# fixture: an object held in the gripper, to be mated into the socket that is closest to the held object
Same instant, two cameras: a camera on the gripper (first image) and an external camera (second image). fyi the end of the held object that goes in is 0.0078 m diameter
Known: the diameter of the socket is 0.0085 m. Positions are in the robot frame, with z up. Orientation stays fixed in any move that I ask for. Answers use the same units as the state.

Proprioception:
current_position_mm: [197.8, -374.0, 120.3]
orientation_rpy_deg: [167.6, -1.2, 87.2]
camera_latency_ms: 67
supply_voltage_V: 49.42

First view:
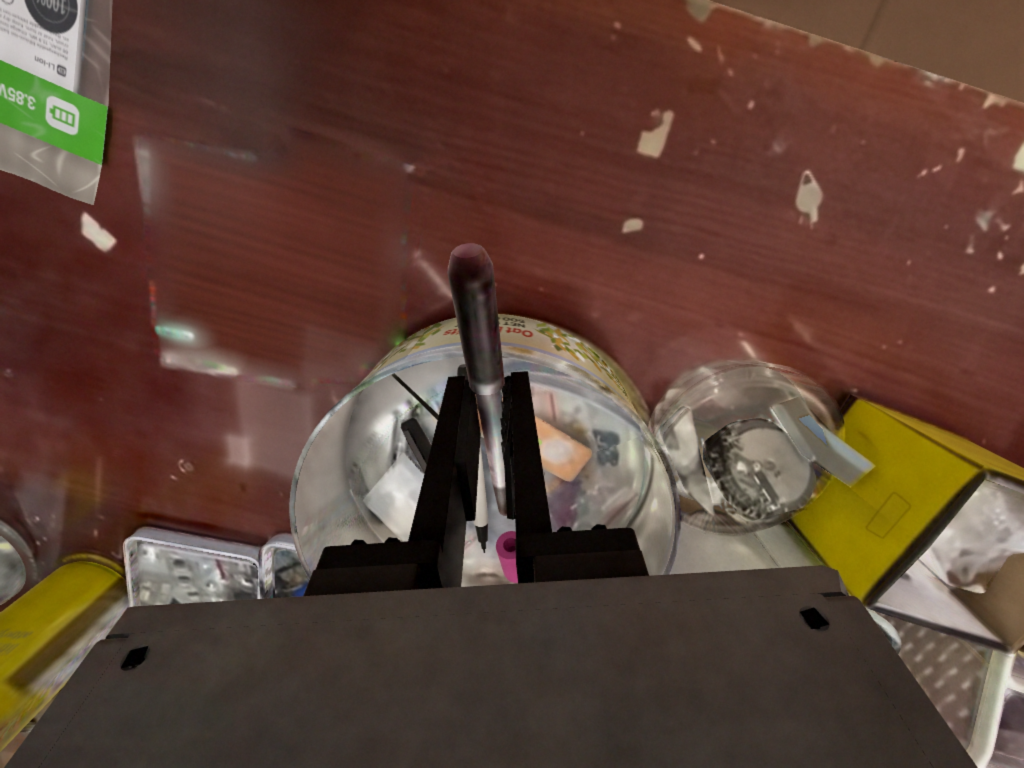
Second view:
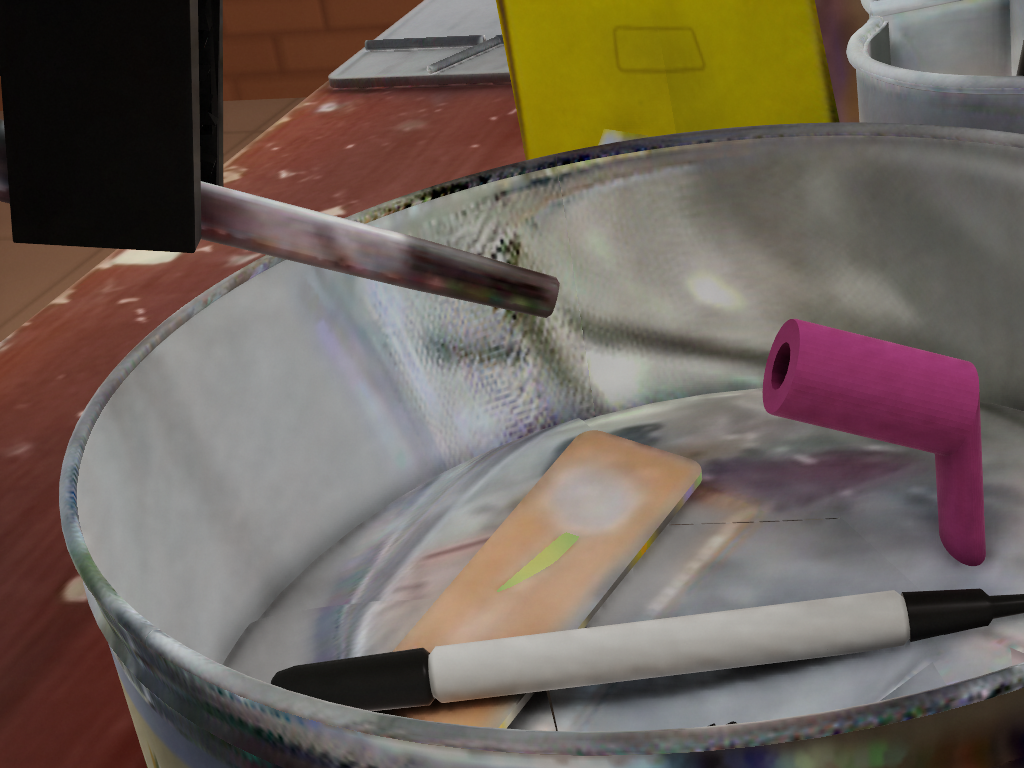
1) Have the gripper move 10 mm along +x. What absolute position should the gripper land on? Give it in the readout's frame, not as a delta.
[207.8, -374.0, 120.3]
